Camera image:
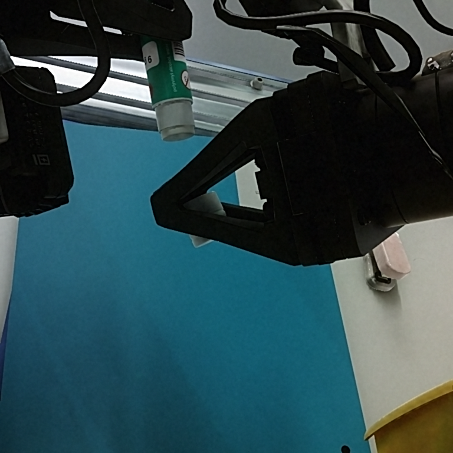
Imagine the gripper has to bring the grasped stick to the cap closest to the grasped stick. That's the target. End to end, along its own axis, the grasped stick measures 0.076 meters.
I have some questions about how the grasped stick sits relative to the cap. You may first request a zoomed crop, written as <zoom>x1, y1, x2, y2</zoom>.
<zoom>70, 10, 310, 250</zoom>
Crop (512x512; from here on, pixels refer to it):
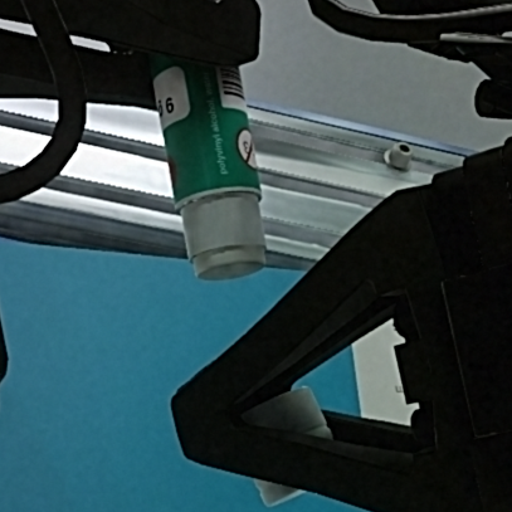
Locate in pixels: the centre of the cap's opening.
[268, 406]
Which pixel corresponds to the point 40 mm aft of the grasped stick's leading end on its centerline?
[200, 96]
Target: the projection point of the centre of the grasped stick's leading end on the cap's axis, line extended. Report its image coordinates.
[210, 282]
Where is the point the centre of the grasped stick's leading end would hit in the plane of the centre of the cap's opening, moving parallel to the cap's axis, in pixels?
[289, 396]
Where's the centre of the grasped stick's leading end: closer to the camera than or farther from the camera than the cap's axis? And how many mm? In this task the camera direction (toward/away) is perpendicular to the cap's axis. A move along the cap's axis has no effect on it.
Unclear from this view: probably between 8 mm closer and 2 mm farther. A closer look or another angle would help.
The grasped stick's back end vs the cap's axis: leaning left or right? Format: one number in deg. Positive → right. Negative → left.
15
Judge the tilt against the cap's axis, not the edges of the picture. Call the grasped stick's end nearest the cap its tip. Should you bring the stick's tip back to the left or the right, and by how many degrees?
The right, 15°
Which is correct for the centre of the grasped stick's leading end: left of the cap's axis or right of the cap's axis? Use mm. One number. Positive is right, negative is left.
5
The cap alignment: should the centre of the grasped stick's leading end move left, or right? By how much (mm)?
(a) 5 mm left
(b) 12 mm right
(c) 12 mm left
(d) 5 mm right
a
